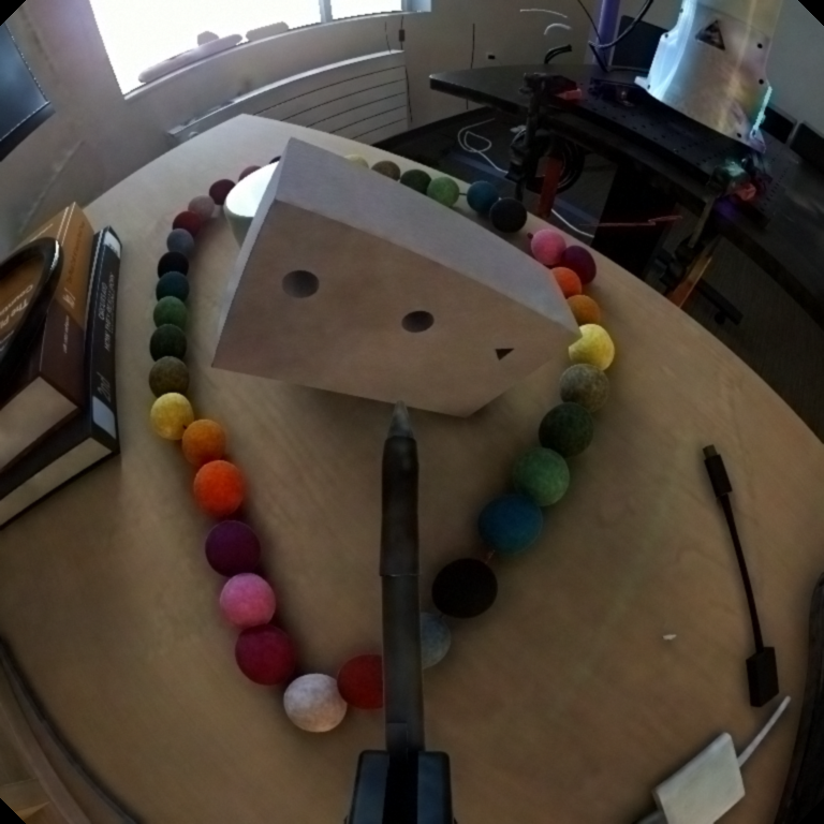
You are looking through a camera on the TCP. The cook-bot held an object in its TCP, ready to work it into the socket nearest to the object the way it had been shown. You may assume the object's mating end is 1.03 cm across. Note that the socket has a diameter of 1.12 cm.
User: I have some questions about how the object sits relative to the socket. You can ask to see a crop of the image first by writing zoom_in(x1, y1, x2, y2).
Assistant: zoom_in(180, 220, 500, 540)
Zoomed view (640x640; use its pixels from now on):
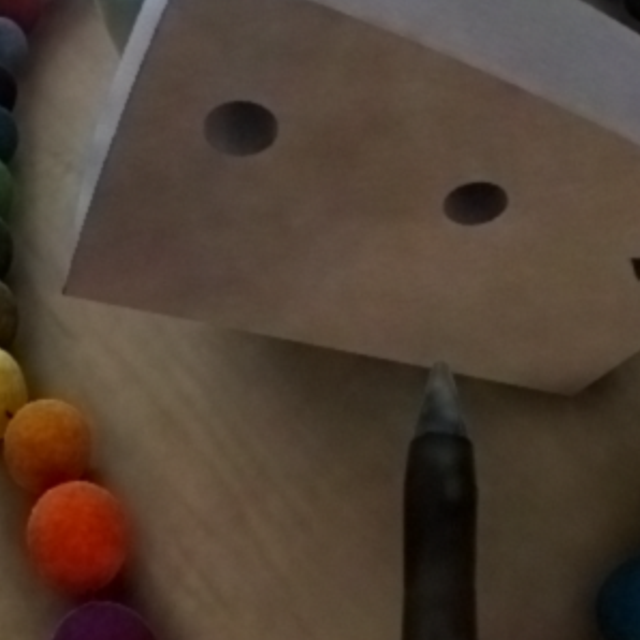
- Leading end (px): [440, 364]
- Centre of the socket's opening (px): [475, 204]
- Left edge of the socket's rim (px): [442, 209]
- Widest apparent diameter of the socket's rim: 66 px
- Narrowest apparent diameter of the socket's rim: 42 px
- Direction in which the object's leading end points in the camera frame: [-0.02, -0.88, 0.47]
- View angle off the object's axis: 60°
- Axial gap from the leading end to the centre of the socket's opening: 3.00 cm
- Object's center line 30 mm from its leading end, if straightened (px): [469, 561]
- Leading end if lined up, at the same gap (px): [504, 357]
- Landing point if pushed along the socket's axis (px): [419, 209]
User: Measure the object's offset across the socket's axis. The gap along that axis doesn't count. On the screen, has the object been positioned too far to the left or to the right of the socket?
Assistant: It has been positioned too far to the left.
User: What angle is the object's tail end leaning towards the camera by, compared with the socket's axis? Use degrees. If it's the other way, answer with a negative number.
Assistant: +2
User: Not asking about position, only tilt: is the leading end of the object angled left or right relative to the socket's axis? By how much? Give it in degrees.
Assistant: Right, 7°
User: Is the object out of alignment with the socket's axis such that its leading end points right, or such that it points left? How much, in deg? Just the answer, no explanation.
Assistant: Right, 7°
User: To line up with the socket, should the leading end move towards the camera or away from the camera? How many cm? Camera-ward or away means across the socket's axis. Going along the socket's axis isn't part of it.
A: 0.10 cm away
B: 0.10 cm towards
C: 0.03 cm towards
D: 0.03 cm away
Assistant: A
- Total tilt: 7°
